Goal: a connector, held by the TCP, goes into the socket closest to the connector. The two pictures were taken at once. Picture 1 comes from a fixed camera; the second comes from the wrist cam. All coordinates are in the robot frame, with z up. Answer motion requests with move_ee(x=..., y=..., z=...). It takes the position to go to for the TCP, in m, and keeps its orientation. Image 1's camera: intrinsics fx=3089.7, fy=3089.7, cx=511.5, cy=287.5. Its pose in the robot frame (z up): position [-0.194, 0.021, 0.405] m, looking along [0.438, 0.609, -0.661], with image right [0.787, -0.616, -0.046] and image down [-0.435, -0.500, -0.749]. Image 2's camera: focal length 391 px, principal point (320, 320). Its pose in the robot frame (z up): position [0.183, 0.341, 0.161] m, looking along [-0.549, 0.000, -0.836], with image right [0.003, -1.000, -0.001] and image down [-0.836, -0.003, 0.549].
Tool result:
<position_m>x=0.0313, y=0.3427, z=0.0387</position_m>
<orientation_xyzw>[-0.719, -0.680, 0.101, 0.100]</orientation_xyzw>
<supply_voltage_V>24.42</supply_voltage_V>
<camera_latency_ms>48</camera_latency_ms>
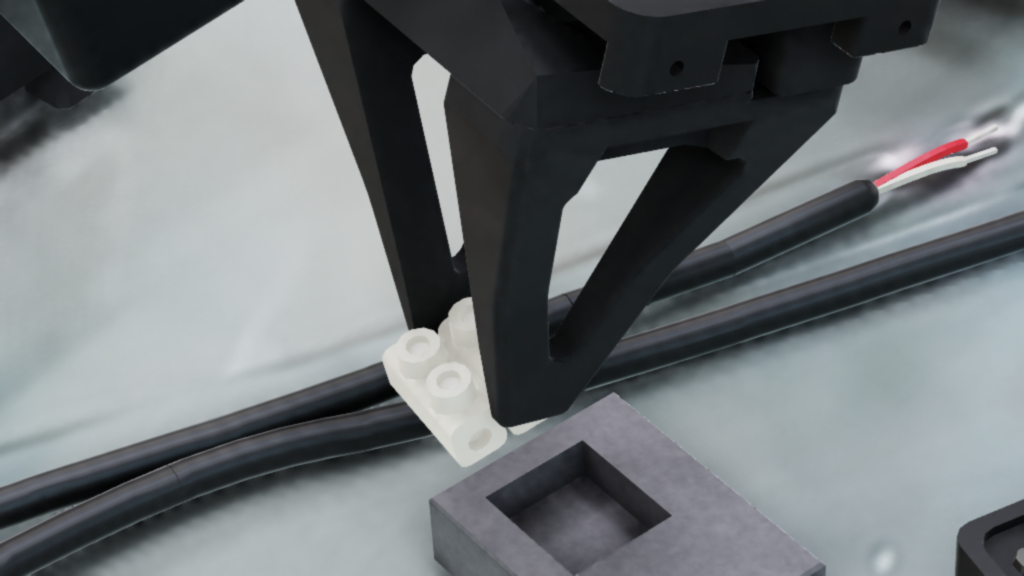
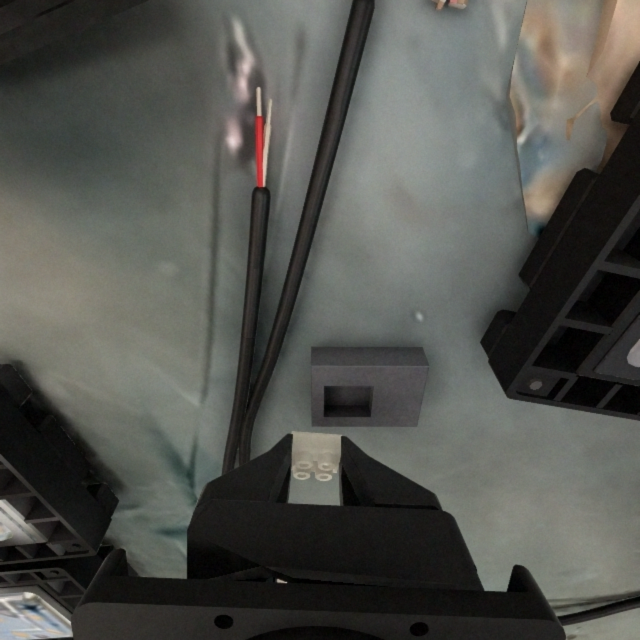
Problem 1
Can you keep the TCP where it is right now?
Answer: move_ee(x=0.0313, y=0.3427, z=0.0387)
